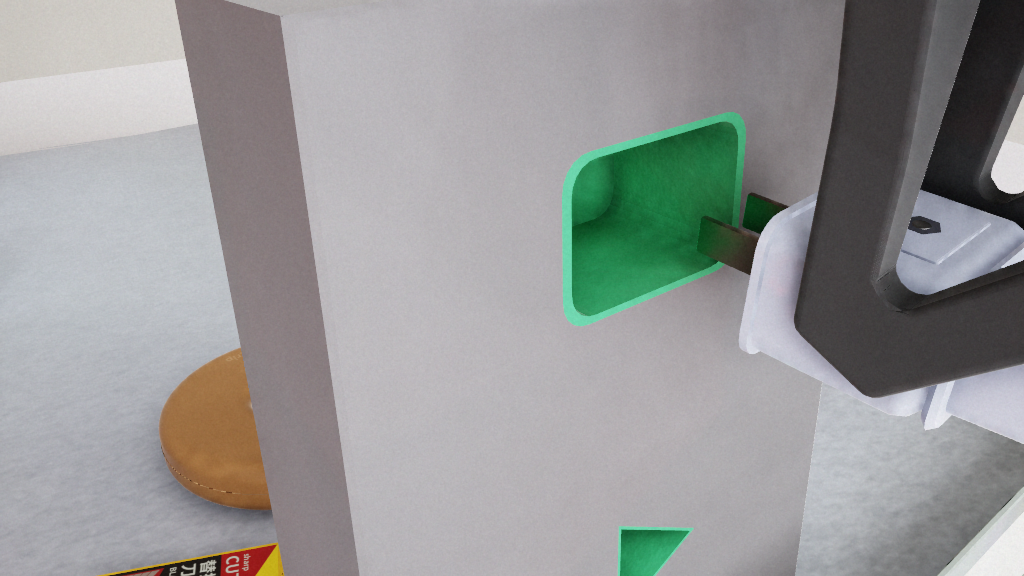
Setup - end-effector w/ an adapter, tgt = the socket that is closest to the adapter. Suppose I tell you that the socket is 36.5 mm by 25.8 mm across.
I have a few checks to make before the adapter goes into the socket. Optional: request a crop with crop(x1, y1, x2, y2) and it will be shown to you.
crop(530, 60, 920, 450)
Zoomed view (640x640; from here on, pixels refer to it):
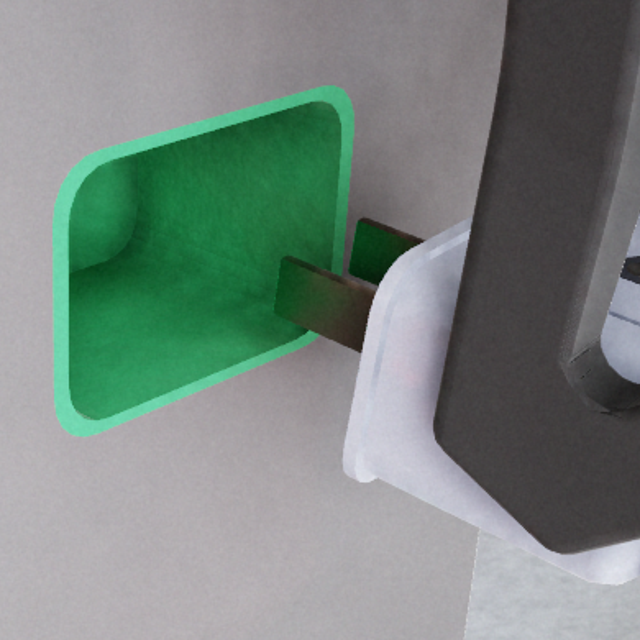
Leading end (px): (318, 263)
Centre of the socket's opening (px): (211, 258)
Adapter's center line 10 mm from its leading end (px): (405, 300)
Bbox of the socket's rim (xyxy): [67, 91, 345, 434]
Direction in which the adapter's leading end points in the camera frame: [-0.69, -0.39, 0.60]
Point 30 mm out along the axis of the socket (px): (474, 359)
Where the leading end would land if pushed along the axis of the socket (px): (286, 252)
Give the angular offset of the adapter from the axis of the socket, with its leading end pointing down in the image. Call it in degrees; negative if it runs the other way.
-2.2
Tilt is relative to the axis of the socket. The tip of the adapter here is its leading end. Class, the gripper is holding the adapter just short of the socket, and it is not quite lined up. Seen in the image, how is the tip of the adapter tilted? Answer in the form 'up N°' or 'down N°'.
up 2.2°
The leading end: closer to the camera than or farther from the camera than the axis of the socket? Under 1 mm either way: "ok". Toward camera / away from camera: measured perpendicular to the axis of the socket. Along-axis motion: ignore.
Farther
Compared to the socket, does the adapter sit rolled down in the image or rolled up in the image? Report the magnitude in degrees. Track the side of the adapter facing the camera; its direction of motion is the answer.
0.5° down
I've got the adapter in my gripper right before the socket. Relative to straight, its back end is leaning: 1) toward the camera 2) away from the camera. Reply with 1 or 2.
2
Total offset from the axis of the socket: 11.1 mm
